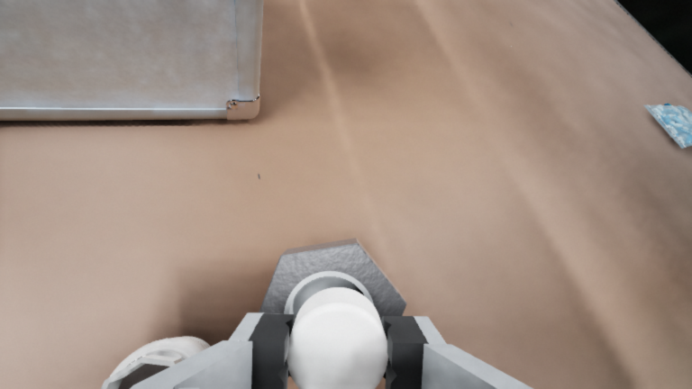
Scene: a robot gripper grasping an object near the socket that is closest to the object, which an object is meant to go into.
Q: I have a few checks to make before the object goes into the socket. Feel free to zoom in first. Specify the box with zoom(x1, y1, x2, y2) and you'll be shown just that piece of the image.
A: zoom(250, 199, 440, 389)
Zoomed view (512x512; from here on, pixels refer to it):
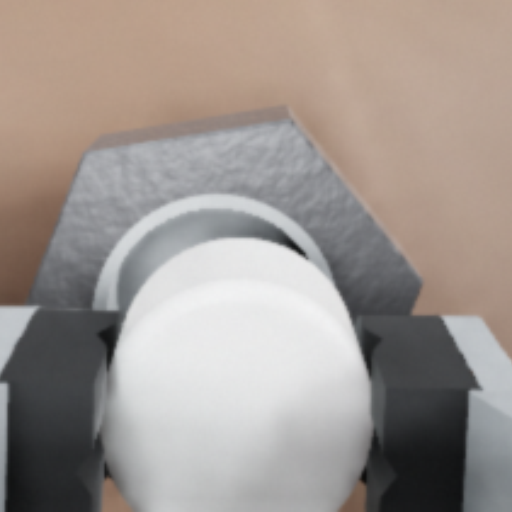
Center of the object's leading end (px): (237, 353)
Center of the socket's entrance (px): (216, 318)
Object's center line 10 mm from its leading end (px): (237, 400)
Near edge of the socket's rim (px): (223, 208)
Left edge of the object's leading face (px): (119, 348)
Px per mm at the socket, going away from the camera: 6.6
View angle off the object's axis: 27.7 degrees
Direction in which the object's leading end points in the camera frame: [-0.03, -0.01, 1.00]
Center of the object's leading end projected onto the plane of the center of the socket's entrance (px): (239, 291)
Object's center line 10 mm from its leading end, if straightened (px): (236, 399)
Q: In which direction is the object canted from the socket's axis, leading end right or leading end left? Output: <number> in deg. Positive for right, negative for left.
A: -0.9
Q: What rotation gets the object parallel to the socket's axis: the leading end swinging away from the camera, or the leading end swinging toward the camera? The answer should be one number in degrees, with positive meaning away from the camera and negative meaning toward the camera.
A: 0.6
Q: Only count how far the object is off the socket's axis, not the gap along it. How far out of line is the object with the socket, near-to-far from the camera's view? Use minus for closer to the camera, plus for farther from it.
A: -4 mm
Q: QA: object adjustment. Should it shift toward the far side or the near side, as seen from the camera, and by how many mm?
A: Far side, 4 mm
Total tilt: 1.1 degrees
